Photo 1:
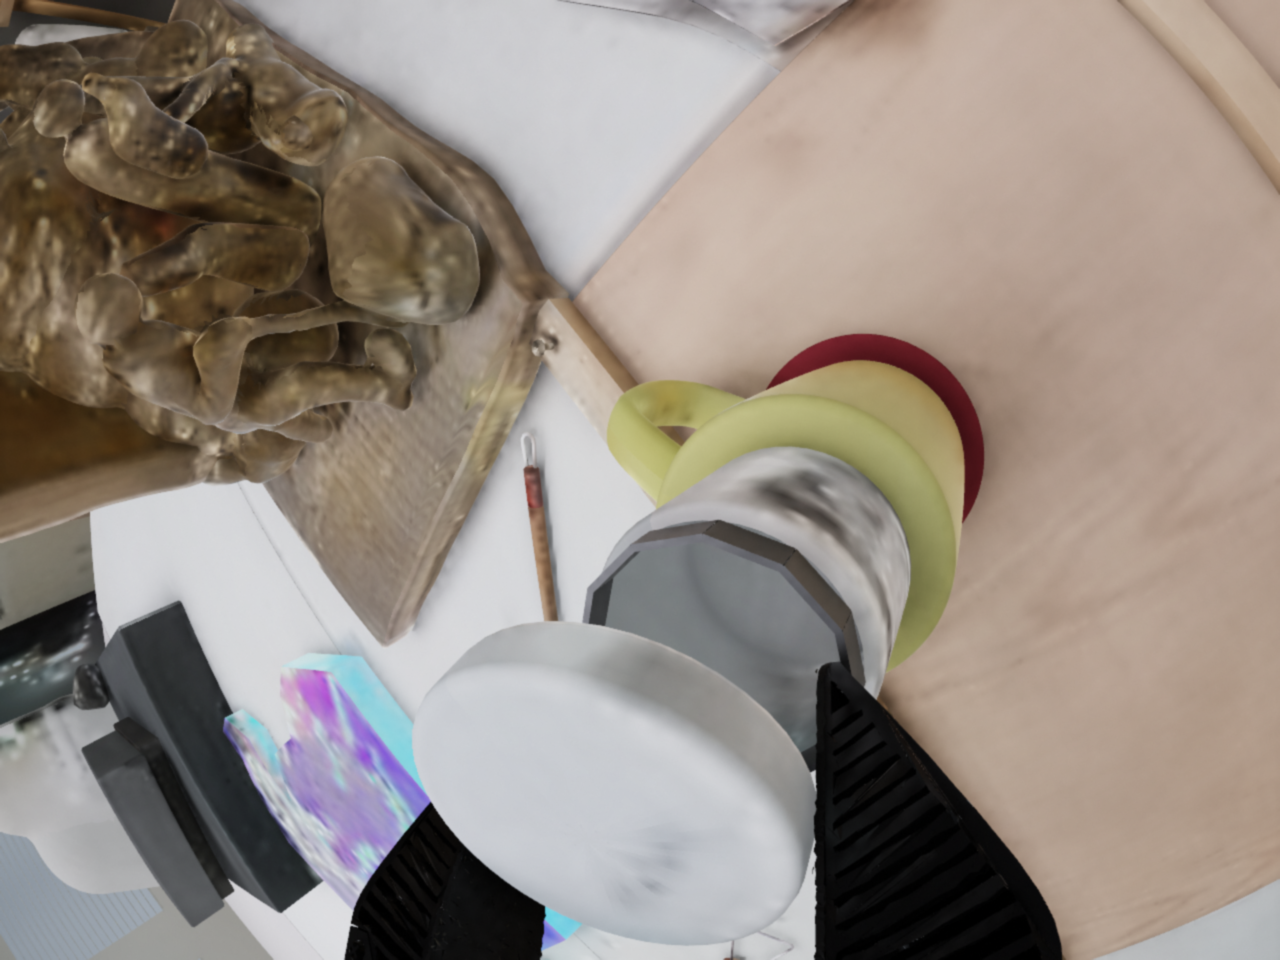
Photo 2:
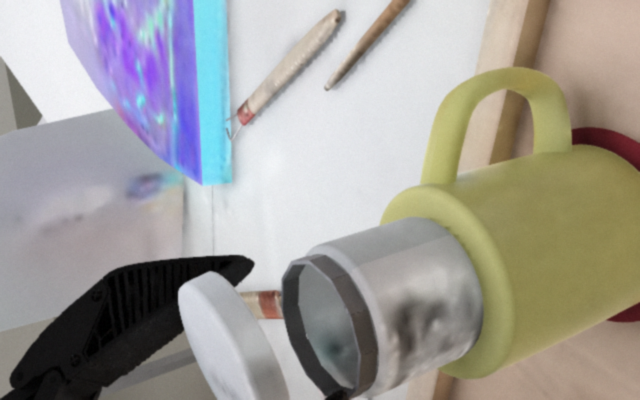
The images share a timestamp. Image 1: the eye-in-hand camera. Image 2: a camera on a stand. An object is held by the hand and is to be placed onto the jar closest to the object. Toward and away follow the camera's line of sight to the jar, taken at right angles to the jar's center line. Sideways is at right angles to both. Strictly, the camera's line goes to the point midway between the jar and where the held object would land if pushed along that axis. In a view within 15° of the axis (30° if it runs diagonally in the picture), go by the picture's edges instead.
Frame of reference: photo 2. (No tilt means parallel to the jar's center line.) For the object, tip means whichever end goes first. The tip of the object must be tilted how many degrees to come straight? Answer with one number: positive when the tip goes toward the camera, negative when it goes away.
-5°

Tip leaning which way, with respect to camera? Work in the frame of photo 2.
Toward the camera.

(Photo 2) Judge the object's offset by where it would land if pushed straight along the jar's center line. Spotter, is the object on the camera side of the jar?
No

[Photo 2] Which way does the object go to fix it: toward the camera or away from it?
Toward the camera, 4.6 mm.

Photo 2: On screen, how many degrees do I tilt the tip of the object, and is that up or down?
8°, down

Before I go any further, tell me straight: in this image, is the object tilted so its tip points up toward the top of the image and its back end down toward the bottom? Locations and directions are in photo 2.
Yes

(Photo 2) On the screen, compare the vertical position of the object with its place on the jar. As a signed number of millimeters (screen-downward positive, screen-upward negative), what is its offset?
-2.7 mm
